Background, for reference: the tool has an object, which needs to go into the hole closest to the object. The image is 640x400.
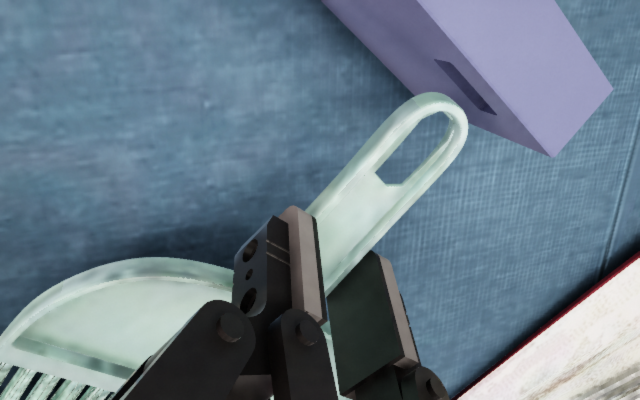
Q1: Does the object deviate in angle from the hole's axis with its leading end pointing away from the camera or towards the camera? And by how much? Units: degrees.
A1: Towards, 12.8°

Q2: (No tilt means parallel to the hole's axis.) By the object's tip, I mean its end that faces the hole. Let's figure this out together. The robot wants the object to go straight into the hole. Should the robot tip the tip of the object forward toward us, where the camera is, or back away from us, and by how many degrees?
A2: Back away from us, 12.8 degrees.

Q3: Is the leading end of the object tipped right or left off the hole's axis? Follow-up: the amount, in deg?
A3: Right, 2.4°

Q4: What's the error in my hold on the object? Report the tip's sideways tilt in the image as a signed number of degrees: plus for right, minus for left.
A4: 2.4°
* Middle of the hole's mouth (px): (466, 87)
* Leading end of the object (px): (455, 102)
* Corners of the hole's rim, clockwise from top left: (431, 57), (451, 62), (499, 116), (478, 109)
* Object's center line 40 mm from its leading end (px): (357, 210)
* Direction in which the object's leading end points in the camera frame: [0.62, -0.72, -0.31]
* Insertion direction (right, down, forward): [0.63, -0.77, -0.09]
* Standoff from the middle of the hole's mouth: 4.6 mm
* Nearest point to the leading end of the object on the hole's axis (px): (454, 101)
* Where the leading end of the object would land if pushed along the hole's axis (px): (466, 88)
